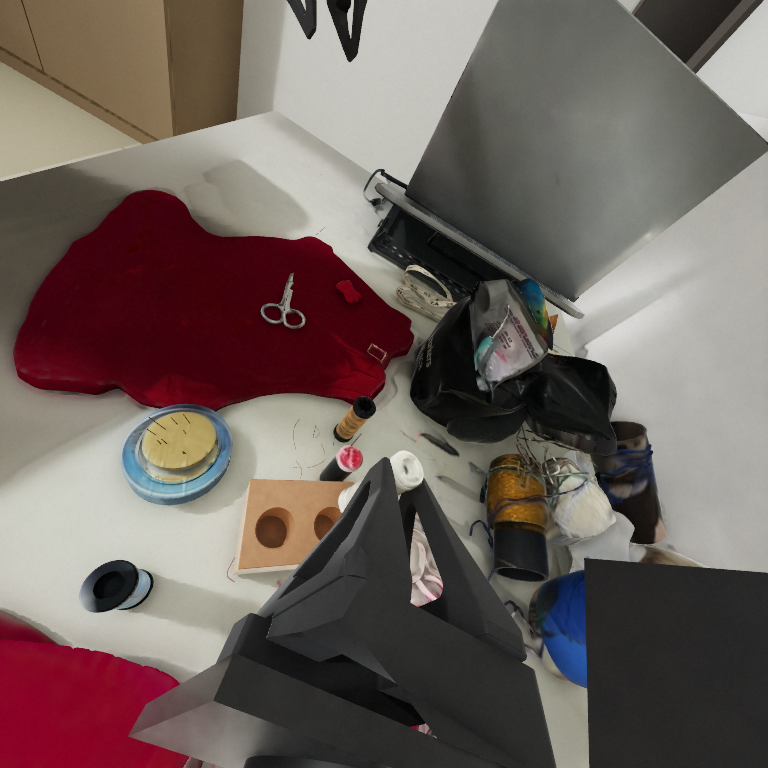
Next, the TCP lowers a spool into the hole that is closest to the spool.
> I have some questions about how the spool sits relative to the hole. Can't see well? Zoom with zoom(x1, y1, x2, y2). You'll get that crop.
zoom(300, 420, 440, 560)
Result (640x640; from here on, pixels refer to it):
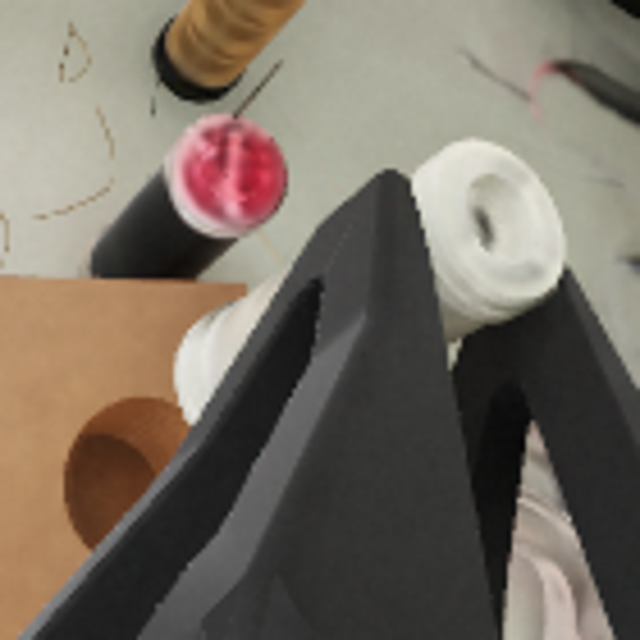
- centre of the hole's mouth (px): (142, 480)
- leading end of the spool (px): (235, 384)
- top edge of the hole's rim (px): (150, 396)
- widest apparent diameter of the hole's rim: 174 px
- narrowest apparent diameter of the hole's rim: 153 px
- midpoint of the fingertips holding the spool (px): (442, 242)
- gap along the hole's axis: 25.2 mm
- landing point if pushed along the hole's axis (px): (175, 425)
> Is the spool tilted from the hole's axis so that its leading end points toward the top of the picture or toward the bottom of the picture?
down
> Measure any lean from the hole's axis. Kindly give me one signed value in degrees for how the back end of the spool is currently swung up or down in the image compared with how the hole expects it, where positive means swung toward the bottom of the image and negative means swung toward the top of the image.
-6°
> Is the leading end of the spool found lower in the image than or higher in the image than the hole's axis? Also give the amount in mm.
7.9 mm higher
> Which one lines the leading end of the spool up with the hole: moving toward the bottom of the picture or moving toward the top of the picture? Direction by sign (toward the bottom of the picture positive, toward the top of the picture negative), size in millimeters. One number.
7.9
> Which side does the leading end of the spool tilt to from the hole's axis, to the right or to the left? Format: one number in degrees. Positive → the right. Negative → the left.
-10
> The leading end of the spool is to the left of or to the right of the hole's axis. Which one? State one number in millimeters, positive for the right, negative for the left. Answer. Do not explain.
4.3
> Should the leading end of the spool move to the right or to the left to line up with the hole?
left
